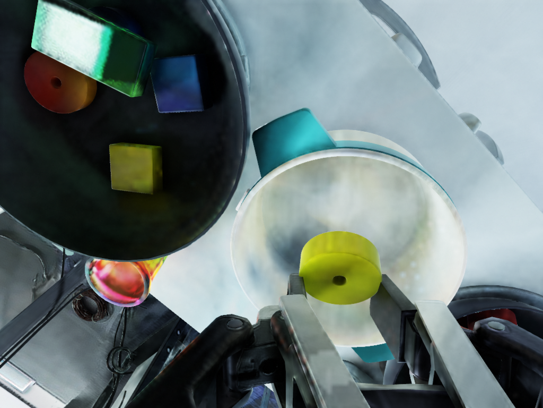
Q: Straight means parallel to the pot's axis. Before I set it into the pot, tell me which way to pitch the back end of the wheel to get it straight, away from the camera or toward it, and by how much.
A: Toward the camera by 13°
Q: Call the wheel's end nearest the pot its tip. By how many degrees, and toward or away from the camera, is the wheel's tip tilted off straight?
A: 13 degrees, toward the camera.
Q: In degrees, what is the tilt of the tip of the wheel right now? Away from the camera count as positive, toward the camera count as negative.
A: -13°
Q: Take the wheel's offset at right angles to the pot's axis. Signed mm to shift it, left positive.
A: -1 mm
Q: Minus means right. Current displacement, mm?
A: 1 mm
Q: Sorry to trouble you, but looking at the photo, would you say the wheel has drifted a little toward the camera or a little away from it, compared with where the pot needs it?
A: toward
